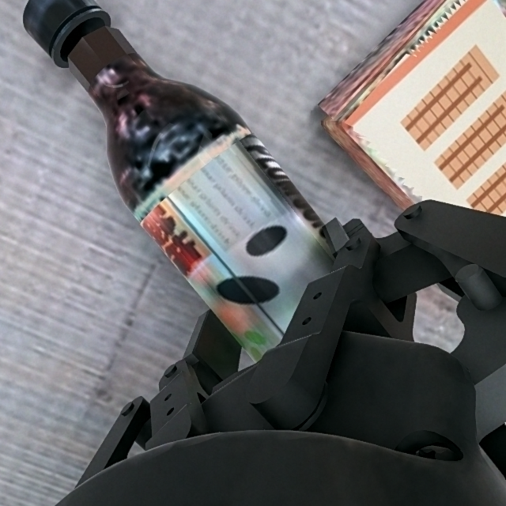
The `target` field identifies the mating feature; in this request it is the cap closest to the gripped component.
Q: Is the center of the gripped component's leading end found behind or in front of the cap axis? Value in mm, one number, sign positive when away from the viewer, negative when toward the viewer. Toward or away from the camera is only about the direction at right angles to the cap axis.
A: -14
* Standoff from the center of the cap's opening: 11 mm
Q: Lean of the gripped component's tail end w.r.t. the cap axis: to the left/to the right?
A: Left
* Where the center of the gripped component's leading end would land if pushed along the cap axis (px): [72, 26]
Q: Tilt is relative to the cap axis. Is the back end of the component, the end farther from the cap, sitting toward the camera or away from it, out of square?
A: Toward the camera
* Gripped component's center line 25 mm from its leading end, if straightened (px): [139, 99]
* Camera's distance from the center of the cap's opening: 20.7 cm
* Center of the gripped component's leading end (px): [93, 49]
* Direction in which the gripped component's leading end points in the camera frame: [-0.62, -0.77, -0.15]
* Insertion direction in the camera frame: [-0.67, -0.72, -0.17]
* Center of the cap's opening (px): [83, 40]
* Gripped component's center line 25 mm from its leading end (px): [135, 101]
